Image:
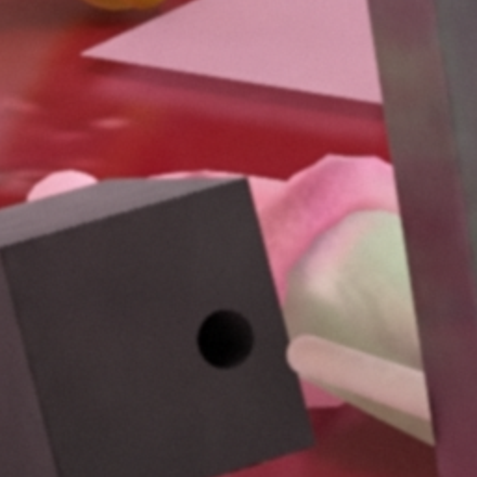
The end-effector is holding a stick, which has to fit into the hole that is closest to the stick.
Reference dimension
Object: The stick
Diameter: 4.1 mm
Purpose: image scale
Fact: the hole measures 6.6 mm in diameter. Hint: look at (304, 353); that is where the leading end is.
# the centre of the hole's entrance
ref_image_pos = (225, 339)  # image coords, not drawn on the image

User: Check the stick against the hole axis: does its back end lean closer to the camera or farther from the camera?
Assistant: Closer
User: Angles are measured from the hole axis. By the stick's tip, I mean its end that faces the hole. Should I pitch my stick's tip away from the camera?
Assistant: No.
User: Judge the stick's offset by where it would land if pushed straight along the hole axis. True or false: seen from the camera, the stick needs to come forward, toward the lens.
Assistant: True
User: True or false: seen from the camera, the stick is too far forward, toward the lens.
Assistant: False
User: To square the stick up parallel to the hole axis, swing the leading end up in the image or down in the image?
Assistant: Down
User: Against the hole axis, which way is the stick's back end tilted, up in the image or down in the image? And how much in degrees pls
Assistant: Down, 4°
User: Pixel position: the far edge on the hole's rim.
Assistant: (253, 341)
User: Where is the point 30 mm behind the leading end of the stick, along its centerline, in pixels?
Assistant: (387, 382)
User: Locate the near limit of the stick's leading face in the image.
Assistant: (286, 352)
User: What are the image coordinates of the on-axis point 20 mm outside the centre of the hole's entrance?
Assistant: (289, 345)
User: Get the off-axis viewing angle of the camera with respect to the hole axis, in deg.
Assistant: 20°
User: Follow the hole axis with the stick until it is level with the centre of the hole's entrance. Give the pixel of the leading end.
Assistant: (239, 347)
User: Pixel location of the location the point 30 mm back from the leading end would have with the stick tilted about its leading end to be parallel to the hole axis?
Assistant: (412, 364)
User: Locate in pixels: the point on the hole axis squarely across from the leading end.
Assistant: (289, 345)
